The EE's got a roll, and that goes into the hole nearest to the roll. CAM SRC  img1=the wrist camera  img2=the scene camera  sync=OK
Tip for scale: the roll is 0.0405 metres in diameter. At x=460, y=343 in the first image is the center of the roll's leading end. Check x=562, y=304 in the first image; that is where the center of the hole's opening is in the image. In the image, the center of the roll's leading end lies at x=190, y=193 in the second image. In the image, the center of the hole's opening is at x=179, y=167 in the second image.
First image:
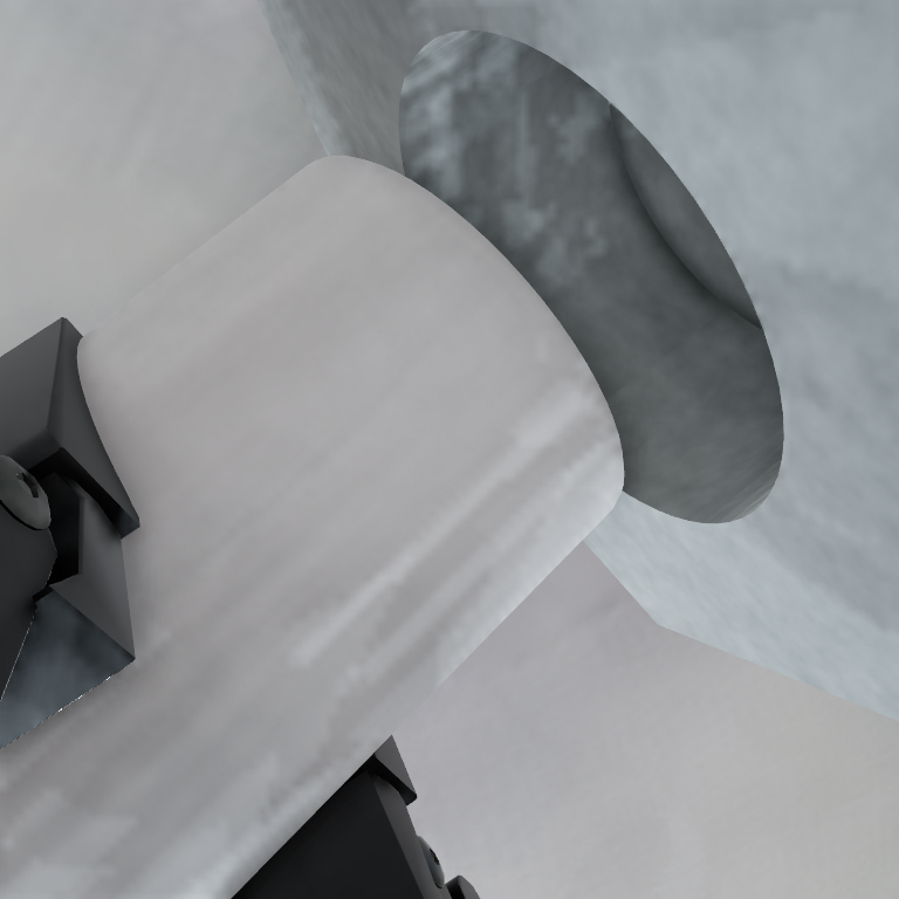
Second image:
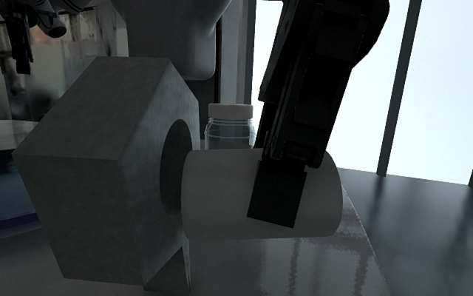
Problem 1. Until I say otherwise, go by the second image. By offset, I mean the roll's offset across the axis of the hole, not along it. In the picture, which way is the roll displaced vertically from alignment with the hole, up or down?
Down

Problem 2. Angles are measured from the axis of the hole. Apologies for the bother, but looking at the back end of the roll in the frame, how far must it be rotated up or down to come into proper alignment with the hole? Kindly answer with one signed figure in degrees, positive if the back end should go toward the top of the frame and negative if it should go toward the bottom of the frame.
-5°

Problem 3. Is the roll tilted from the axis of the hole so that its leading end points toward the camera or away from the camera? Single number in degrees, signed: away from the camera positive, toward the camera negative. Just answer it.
-4

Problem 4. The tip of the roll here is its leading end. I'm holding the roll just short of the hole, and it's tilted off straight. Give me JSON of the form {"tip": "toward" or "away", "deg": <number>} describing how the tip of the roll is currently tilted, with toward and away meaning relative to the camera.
{"tip": "toward", "deg": 4}

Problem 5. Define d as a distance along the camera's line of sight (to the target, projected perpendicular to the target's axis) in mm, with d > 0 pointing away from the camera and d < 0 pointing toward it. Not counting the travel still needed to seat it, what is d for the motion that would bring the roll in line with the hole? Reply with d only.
-6

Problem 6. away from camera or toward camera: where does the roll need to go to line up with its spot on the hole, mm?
toward camera, 6 mm
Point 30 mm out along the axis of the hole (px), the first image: x=240, y=533
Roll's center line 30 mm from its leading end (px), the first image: x=205, y=570
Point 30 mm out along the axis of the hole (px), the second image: x=247, y=171
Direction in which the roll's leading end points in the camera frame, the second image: [-1.00, 0.03, -0.02]
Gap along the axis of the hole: 4 mm
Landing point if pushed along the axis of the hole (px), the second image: x=181, y=193
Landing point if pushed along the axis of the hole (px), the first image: x=497, y=317
